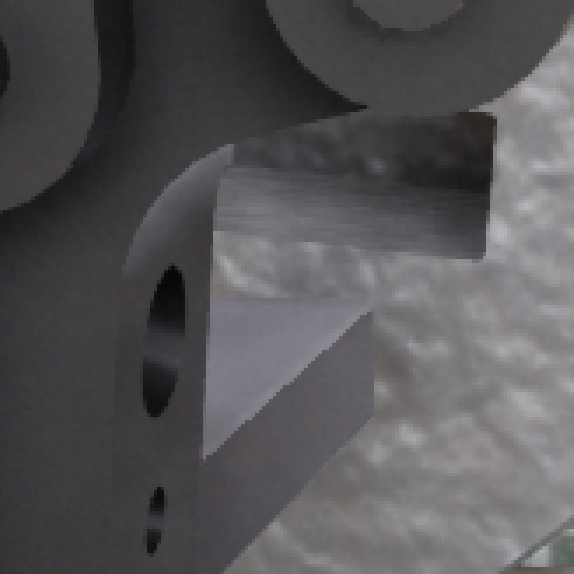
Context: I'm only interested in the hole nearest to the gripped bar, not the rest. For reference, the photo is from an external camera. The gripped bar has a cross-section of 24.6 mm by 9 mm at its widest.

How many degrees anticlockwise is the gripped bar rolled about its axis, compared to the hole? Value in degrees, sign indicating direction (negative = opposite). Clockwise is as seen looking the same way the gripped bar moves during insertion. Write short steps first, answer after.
Across its leading end, its midline runs from [209, 293] to [214, 413]
Matched to the hole, that would run from [215, 293] to [208, 413]
So it's rolled about 6° anticlockwise
Answer: +6

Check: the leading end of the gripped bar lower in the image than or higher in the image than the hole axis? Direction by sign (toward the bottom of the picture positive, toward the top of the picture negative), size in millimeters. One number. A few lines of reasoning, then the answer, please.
Leading end at [212, 353], hole at [319, 169]
Gap along the axis ≈ 22.7 mm
Pushed straight in, it lands at [283, 292]
Its miss has a component of 125.0 px toward the bottom of the picture
Scale that way ≈ 12.56 px/mm
Offset = 125.0 / 12.56 = 10.0 mm
Answer: +10.0

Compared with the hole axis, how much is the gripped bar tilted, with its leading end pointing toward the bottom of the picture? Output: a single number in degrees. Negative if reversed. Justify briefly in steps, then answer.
Leading end at [212, 353]
10 mm back along its center line: [174, 384]
If it were straight, that would be at [177, 384]
The difference has a component of 1.0 px toward the bottom of the picture
At about 13.84 px/mm, that's 1.0 / 13.84 = 0.1 mm
Its back end leans asin(0.1 / 10) = 1° that way, so its leading end points toward the top of the picture
Answer: -1

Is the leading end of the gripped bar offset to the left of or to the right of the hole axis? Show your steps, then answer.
Leading end at [212, 353], hole at [319, 169]
Gap along the axis ≈ 22.7 mm
Pushed straight in, it lands at [283, 292]
Its miss has a component of 35.5 px to the left
Scale that way ≈ 12.46 px/mm
Offset = 35.5 / 12.46 = 2.8 mm
Answer: left
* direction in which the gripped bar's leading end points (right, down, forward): [0.26, -0.23, 0.94]
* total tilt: 1 degree
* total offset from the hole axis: 10.3 mm
